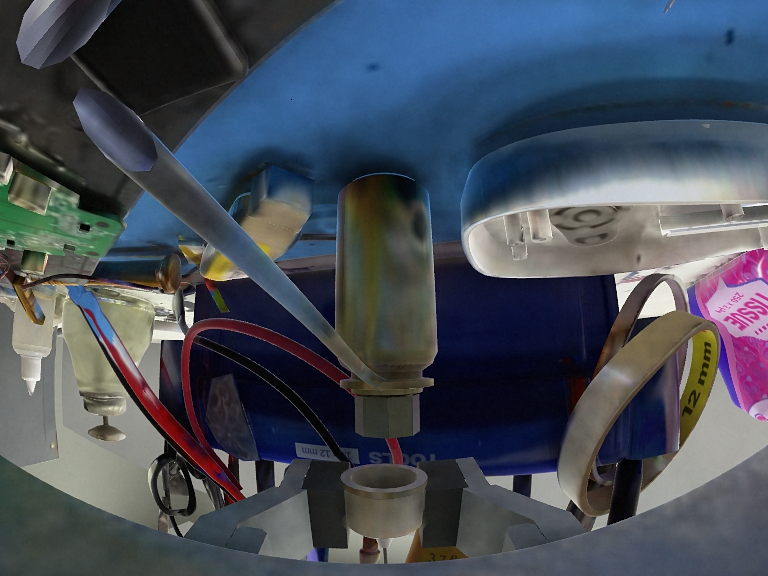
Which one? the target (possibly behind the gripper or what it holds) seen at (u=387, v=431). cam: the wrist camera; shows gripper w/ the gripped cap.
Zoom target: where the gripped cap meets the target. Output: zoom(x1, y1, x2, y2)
zoom(260, 350, 480, 570)
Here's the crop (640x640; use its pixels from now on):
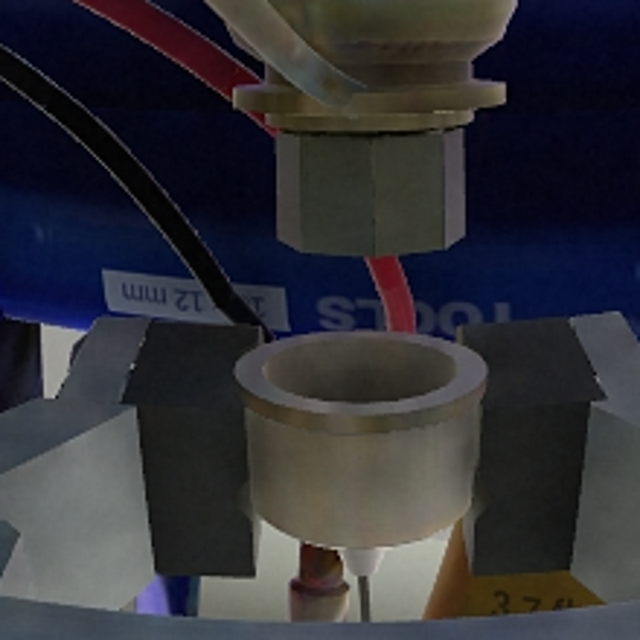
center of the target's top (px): [371, 238]
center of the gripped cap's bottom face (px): [360, 367]
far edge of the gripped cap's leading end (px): [360, 330]
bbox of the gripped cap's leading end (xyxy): [234, 330, 487, 414]
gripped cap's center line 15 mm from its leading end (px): [361, 528]
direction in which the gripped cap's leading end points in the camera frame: [0.00, -0.98, 0.19]
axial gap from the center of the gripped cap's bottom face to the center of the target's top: 11.3 mm
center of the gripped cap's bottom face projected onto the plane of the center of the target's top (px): [358, 231]
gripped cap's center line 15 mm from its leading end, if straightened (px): [363, 530]
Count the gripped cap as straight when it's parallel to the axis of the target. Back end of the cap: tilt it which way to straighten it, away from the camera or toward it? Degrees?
Toward the camera, 2°
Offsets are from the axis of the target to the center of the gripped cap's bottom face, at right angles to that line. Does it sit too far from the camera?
Yes.
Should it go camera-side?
Yes.
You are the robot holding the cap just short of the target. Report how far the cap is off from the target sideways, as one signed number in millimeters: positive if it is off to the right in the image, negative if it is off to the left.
-1.0 mm
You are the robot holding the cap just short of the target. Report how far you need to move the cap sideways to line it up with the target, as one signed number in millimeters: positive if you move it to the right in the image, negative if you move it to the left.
+1.0 mm
